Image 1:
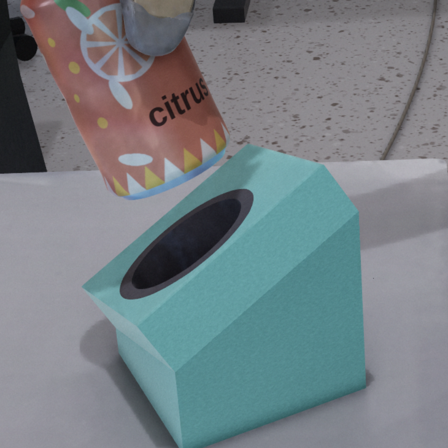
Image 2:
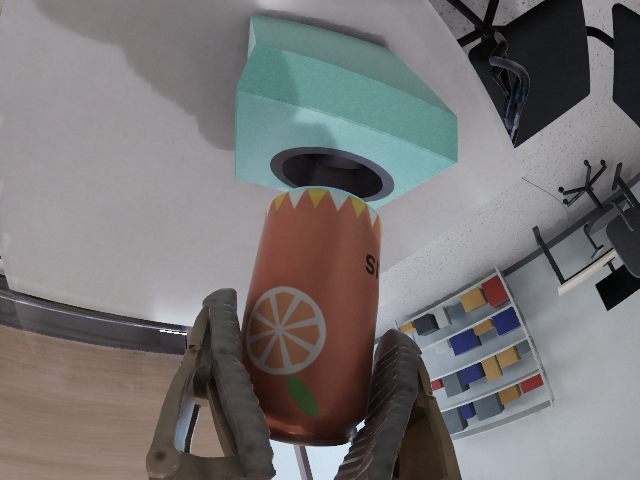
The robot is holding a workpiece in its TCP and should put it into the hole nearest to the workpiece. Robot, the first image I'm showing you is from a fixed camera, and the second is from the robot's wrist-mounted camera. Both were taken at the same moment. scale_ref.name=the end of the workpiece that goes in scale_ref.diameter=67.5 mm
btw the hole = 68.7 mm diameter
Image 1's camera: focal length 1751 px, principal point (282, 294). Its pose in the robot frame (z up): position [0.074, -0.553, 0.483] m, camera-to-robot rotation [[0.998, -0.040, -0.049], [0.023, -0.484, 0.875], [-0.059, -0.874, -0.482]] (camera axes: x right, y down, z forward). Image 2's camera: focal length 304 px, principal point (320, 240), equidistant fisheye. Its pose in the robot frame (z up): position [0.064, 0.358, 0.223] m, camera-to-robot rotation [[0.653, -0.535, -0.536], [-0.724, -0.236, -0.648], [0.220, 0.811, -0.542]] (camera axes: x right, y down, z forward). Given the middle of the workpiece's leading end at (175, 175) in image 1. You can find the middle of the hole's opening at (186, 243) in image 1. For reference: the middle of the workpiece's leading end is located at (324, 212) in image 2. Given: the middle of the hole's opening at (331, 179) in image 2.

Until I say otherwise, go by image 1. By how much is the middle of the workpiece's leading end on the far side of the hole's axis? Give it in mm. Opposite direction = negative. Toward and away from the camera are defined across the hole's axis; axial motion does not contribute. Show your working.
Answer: Image 1: leading end at (175, 175), hole at (186, 243)
Image 2: leading end at (324, 212), hole at (331, 179)
Let g be the gap along the axis, d the offset away from image 1's camera, and s the offset to the right in image 1
s ≈ 16.9 mm
In image 1 it looks 30.1 mm out along the axis: 0.96 g + 0.29 d = 30.1
In image 2 it looks -0.3 mm across the axis (right is positive): -0.93 d + 0.36 s = -0.3
Solving: g = 29.3 mm, d = 6.9 mm
Final answer: 6.9
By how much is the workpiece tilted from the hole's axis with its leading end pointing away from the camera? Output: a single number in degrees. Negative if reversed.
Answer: -2
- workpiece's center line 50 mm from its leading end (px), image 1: (132, 85)
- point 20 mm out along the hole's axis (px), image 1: (162, 213)
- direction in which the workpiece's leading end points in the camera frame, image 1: [0.40, 0.86, 0.31]
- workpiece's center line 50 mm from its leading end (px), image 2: (312, 296)
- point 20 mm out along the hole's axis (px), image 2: (326, 206)
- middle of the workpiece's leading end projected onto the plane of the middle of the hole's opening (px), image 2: (333, 167)
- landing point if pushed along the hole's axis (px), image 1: (209, 219)
